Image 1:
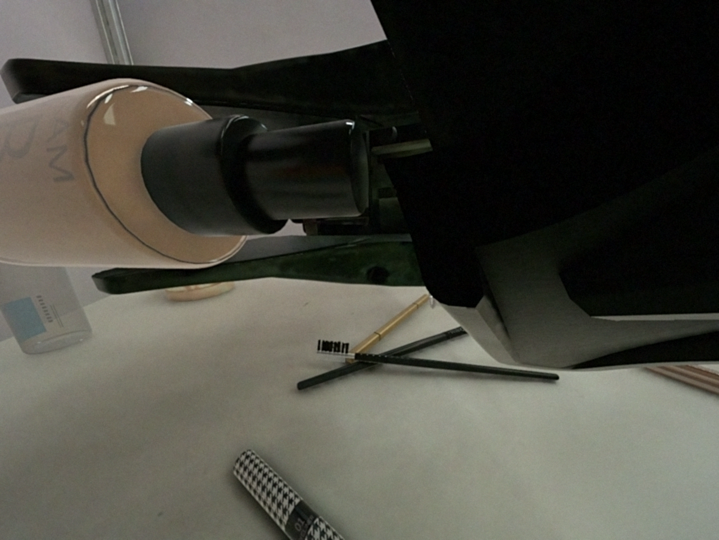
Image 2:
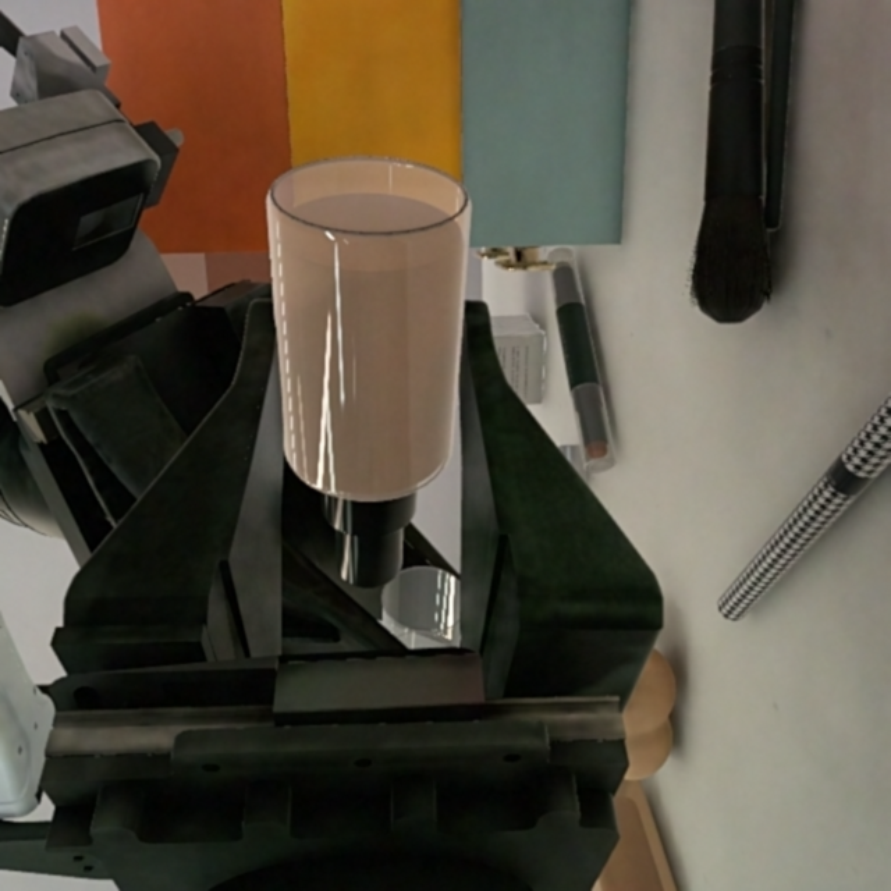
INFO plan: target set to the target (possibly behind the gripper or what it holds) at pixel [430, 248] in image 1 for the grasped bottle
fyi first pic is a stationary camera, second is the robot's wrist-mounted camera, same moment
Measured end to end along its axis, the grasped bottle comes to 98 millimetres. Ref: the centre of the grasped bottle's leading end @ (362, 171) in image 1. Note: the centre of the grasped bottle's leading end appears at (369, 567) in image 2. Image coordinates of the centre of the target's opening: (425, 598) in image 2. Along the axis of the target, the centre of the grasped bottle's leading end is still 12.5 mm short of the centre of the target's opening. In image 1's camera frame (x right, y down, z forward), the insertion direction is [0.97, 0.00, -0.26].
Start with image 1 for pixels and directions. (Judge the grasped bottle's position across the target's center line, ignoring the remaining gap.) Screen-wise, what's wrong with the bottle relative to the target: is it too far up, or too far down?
It's too far up on the screen.
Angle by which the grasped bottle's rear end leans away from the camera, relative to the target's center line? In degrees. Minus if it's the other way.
-2
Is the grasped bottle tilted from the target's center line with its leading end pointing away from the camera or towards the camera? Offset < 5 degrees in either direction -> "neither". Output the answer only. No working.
neither
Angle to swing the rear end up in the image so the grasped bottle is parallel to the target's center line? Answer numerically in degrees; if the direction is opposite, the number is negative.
-1
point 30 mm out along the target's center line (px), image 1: (291, 251)
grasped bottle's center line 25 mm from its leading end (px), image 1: (247, 181)
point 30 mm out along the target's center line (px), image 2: (433, 515)
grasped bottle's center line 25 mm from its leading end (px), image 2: (369, 491)
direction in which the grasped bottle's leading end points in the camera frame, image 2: [-0.06, 0.79, 0.61]
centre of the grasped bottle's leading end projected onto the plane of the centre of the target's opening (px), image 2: (367, 599)
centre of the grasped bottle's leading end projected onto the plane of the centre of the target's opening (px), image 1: (432, 162)
